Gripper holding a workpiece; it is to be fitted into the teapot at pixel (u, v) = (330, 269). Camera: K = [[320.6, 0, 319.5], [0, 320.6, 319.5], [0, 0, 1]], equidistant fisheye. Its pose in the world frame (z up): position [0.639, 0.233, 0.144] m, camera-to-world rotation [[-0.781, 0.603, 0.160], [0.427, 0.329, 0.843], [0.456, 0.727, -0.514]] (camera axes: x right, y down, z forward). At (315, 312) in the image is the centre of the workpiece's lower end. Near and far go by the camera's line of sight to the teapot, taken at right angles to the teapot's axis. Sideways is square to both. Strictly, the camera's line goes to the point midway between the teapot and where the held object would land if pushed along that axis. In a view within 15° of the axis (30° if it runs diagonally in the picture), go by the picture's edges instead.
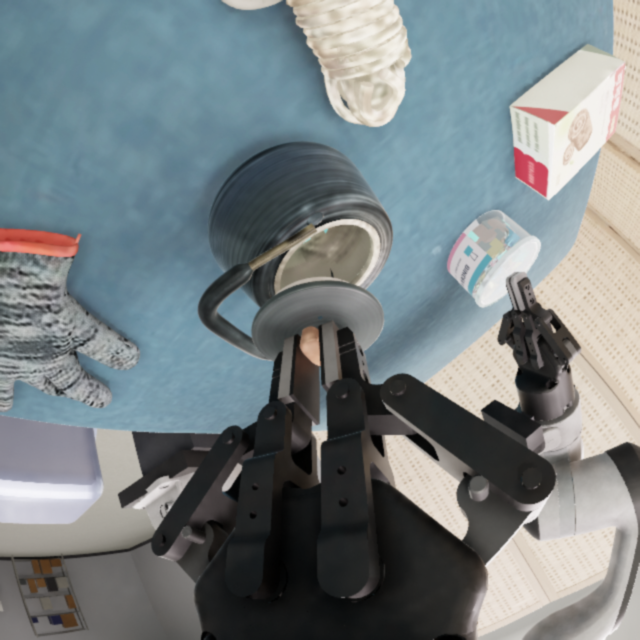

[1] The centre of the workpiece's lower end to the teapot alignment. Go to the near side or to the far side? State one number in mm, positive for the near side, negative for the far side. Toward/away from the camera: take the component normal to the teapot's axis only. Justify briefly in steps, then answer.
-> Leading end at (315, 312), teapot at (330, 269)
Gap along the axis ≈ 13.8 mm
Pushed straight in, it lands at (303, 293)
Its miss has a component of 4.0 px to the far side
Scale that way ≈ 1.2 px/mm
Offset = 4.0 / 1.2 = 3.3 mm
Final answer: 3.3

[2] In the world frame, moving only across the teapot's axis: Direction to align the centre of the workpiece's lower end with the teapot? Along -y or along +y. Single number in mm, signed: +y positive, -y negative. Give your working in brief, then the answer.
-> Move right ≈ 17.8 mm, along [-0.99, 0.12, 0.00]
Move to the far side ≈ -3.4 mm, along [0.12, 0.99, 0.00]
y: 17.8 × 0.12 + -3.4 × 0.99 = -1.2 mm
Final answer: -1.2

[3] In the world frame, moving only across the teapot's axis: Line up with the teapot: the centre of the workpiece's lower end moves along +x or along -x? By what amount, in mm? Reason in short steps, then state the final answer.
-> Move right ≈ 17.8 mm, along [-0.99, 0.12, 0.00]
Move to the far side ≈ -3.4 mm, along [0.12, 0.99, 0.00]
x: 17.8 × -0.99 + -3.4 × 0.12 = -18.0 mm
Final answer: 18.0 mm -x

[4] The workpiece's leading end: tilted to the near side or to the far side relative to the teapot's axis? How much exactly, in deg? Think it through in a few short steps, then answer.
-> Leading end at (315, 312)
10 mm back along its center line: (318, 329)
If it were straight, that would be at (325, 328)
The difference has a component of 1.9 px to the near side
At about 1.07 px/mm, that's 1.9 / 1.07 = 1.8 mm
Its back end leans asin(1.8 / 10) = 10° that way, so its leading end points to the far side
Final answer: 10 deg to the far side

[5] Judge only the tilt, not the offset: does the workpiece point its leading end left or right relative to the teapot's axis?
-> Right

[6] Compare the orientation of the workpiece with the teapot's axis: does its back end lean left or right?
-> Left

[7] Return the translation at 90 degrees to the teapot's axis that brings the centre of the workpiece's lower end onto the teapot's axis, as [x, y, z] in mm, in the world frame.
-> [-18.1, -1.2, 0.0]

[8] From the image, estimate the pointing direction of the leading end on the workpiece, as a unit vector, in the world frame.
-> [-0.26, 0.21, -0.94]

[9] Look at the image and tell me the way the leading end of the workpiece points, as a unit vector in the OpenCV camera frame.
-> [-0.14, -0.77, 0.62]
